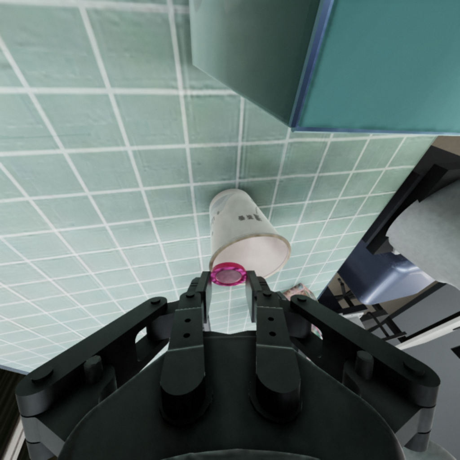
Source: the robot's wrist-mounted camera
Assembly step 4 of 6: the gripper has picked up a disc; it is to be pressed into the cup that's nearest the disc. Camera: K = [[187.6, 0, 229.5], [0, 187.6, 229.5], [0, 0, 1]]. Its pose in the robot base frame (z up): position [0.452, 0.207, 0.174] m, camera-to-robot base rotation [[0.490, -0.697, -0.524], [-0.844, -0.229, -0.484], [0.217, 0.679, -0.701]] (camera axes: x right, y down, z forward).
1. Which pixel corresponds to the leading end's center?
(228, 270)
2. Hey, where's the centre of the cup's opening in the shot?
(251, 262)
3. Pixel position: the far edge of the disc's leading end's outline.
(231, 279)
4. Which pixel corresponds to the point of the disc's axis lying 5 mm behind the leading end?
(228, 276)
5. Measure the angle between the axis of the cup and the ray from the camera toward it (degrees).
57°
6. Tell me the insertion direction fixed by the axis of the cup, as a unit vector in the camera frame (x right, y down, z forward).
[-0.22, -0.68, 0.70]
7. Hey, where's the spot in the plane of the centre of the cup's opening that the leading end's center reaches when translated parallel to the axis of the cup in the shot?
(227, 265)
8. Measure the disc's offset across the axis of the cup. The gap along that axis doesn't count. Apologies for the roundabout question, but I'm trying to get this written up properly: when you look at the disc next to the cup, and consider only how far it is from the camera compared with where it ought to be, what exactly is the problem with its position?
It's too close to the camera
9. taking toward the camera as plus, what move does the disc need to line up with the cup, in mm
-7.4 mm
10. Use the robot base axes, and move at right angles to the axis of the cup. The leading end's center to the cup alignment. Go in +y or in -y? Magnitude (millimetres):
-y, 20.3 mm
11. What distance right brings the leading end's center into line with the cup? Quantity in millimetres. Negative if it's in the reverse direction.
20.7
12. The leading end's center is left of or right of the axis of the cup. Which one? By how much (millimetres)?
Left, 20.7 mm
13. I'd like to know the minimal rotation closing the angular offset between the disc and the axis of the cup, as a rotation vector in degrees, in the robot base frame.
[10, 6, 0]
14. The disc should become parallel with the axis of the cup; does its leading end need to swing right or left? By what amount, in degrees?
Left, 11°
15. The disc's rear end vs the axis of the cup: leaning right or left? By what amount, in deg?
Left, 11°
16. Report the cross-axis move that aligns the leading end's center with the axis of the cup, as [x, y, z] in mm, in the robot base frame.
[8.5, -20.3, 0.0]
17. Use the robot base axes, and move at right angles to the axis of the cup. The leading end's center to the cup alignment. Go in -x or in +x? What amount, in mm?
+x, 8.5 mm
